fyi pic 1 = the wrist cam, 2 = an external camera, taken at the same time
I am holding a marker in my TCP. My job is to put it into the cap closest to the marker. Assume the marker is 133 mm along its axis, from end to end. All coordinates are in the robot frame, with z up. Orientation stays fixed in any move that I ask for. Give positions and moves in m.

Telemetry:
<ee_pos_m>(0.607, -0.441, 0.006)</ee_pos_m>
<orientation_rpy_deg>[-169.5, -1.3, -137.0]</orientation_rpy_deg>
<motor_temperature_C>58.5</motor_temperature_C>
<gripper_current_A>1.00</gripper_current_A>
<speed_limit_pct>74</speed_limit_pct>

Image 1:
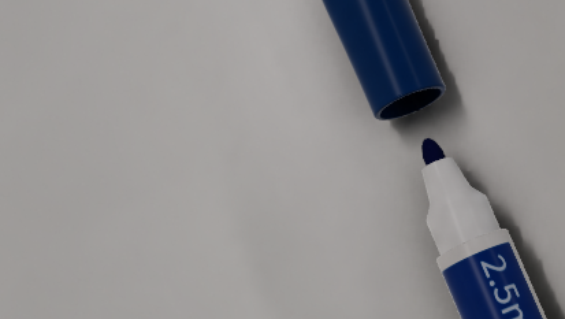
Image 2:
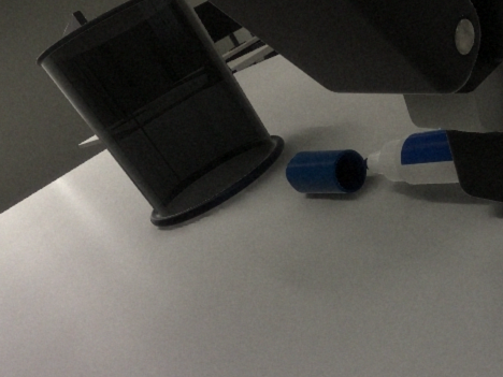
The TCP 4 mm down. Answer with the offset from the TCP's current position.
(0.000, 0.000, -0.004)
